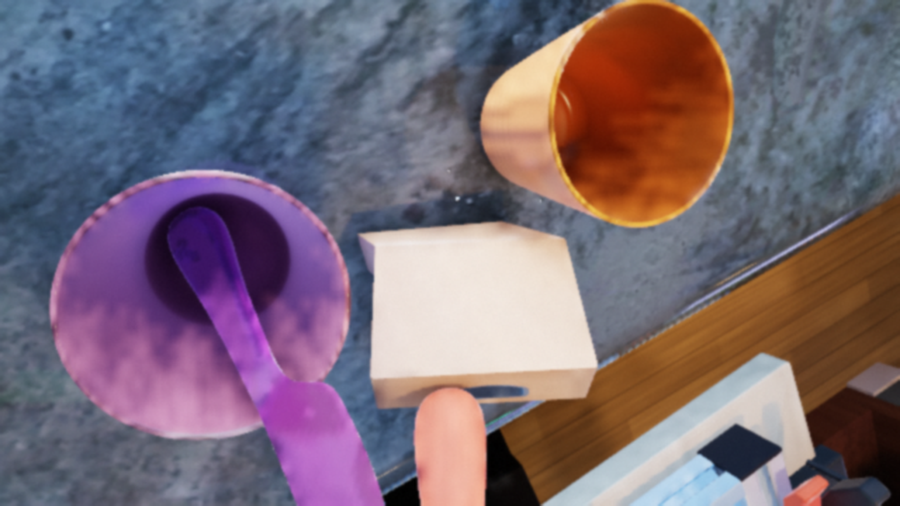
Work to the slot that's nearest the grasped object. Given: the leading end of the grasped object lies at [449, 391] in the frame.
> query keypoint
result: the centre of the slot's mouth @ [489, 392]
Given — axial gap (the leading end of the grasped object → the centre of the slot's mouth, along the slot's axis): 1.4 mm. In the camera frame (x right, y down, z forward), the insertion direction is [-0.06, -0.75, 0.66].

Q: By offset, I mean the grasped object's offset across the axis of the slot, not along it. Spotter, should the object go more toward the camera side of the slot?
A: No
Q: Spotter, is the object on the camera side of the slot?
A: Yes
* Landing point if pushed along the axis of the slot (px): [449, 387]
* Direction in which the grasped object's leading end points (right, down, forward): [-0.04, -0.71, 0.70]
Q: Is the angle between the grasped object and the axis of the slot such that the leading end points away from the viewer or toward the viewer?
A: Away
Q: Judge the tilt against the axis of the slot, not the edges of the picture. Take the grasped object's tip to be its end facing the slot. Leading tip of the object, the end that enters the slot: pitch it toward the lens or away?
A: Toward the lens
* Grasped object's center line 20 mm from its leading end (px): [452, 448]
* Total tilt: 3 degrees
